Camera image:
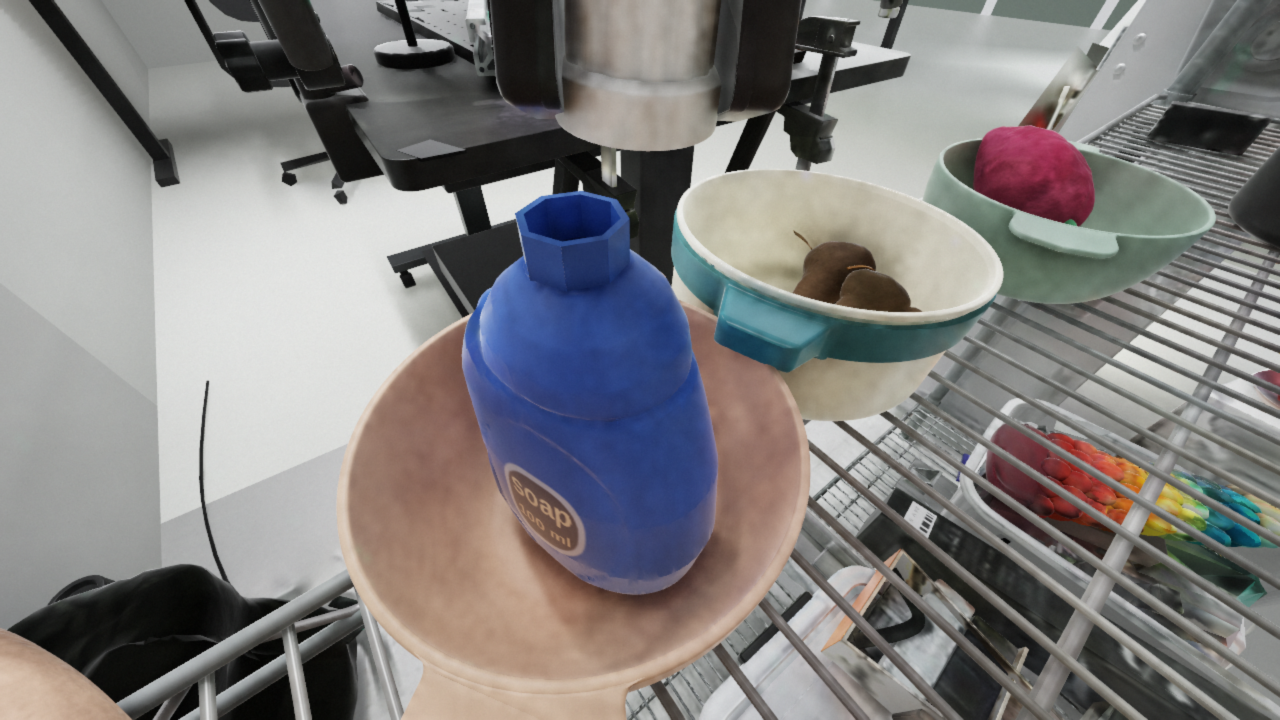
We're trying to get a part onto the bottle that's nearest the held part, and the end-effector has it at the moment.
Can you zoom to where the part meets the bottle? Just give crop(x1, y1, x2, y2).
crop(410, 0, 840, 430)
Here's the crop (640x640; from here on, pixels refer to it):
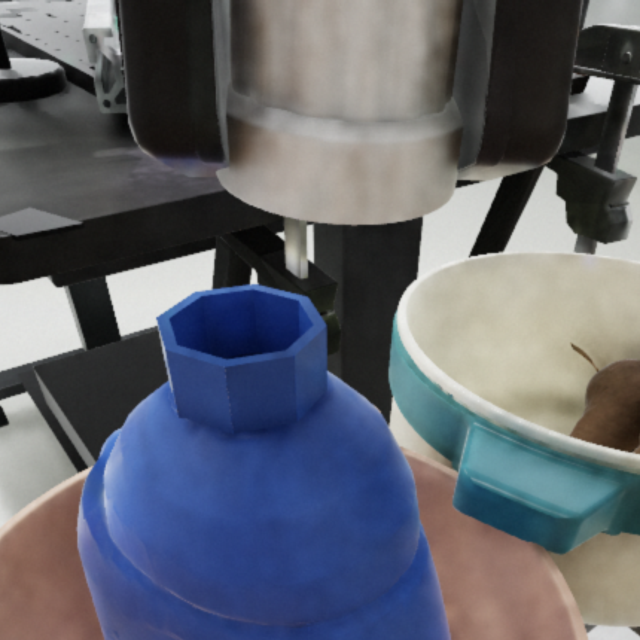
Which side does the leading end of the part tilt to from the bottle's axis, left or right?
left
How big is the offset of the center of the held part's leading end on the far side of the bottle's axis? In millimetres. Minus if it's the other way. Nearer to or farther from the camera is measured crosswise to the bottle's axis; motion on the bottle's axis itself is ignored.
2.4
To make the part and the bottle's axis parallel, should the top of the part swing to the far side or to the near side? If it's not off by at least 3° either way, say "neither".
neither
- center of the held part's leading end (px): (336, 178)
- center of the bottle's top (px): (241, 320)
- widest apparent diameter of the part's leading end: 238 px
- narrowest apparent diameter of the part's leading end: 83 px
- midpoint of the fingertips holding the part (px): (342, 169)
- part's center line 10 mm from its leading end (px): (343, 59)
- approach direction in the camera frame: [-0.01, 0.69, 0.72]
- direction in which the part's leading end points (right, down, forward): [-0.07, 0.68, 0.73]
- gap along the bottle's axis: 14.0 mm
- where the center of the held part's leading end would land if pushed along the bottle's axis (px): (335, 307)
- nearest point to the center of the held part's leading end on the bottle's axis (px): (226, 188)
